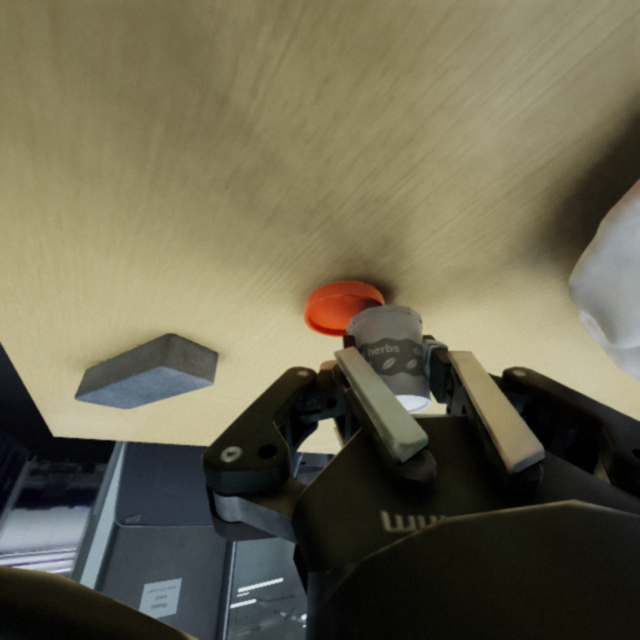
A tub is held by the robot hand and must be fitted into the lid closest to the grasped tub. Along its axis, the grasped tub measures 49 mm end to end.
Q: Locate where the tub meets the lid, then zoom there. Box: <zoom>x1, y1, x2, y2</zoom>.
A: <zoom>230, 200, 470, 440</zoom>
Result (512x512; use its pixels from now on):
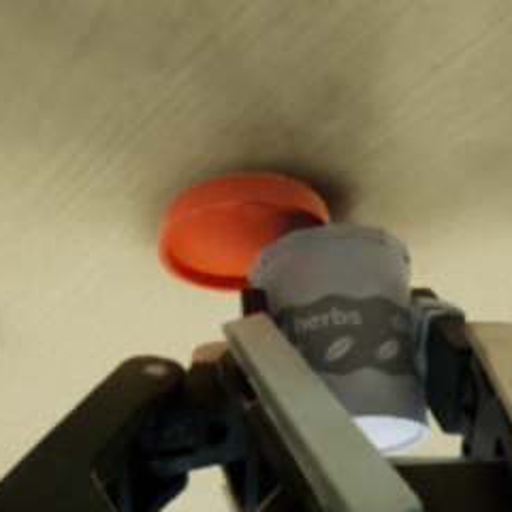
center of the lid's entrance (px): [245, 251]
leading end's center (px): [327, 268]
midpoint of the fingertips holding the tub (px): [331, 319]
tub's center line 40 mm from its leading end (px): [346, 403]
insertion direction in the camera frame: [-0.02, -0.85, 0.52]
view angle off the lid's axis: 59 degrees
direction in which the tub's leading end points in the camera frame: [0.00, -0.84, 0.54]
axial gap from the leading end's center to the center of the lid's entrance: 7.4 mm
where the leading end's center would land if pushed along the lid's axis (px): [323, 247]
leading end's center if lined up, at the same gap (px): [246, 273]
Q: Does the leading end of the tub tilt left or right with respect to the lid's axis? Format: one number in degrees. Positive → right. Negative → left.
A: 1
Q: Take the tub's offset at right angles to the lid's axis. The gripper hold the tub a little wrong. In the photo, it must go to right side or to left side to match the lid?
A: Left side
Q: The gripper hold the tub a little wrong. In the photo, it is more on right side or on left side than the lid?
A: Right side
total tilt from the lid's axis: 2 degrees
